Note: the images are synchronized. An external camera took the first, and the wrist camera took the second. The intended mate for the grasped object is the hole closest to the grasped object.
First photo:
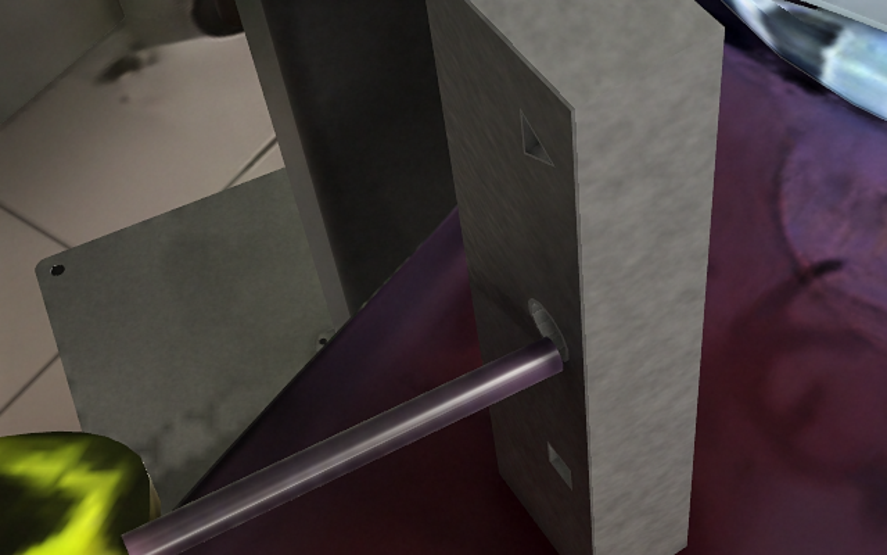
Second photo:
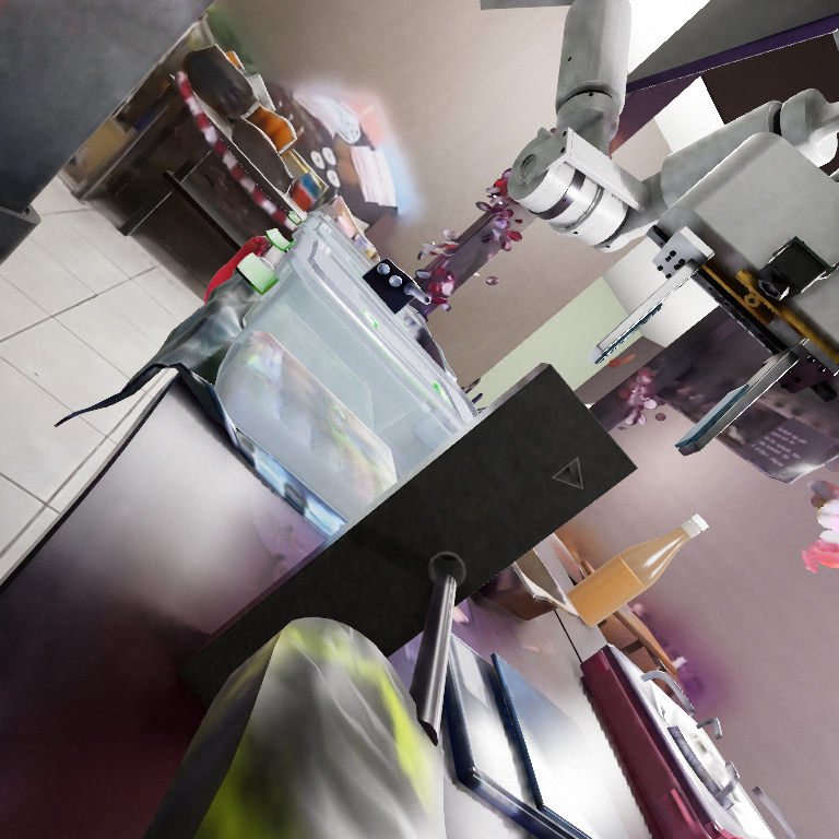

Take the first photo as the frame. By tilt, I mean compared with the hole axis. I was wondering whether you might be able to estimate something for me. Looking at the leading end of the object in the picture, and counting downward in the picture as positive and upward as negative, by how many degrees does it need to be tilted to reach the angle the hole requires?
-3.3°
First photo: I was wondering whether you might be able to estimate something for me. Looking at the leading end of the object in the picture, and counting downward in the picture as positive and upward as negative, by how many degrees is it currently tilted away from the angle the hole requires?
+3.3°
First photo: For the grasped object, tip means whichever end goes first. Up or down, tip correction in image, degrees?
Up 3.3°
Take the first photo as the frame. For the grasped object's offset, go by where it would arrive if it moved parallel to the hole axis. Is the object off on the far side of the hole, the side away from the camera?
Yes
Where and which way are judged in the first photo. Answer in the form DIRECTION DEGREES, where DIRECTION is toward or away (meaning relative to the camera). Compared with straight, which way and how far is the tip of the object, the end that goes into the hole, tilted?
away 1.5
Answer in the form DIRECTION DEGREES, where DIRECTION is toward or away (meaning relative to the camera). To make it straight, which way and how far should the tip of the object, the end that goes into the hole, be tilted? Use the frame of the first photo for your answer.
toward 1.5
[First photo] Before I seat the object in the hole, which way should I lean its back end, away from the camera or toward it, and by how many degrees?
Away from the camera, by 1.5 degrees.
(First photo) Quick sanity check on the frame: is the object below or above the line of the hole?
Below
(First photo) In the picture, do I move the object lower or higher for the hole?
Move it higher in the picture.
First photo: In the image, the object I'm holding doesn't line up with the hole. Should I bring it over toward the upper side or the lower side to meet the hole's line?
upper
